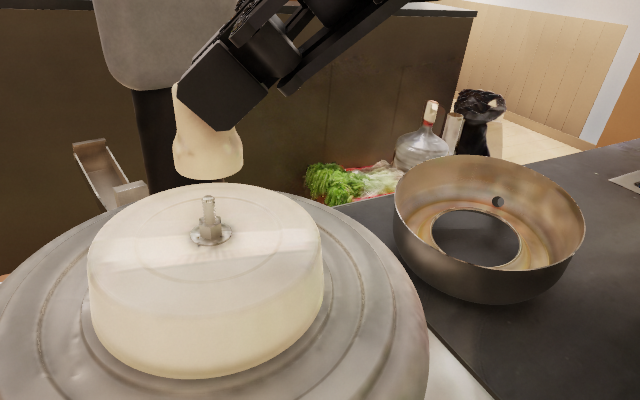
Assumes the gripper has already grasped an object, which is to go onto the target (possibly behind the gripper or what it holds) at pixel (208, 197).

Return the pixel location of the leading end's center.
(209, 165)
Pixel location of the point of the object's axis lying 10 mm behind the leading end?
(207, 137)
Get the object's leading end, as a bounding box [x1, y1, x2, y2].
[175, 151, 243, 180]
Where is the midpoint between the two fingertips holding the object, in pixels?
(195, 104)
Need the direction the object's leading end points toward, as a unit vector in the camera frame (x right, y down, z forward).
[-0.06, 0.86, 0.51]
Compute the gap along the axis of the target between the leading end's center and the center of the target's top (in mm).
14.2 mm
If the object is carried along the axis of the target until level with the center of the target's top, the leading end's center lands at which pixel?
(212, 201)
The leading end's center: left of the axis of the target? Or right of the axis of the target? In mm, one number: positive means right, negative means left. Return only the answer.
+1.5
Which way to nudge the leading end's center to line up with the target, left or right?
left
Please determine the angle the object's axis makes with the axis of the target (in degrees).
1 degree
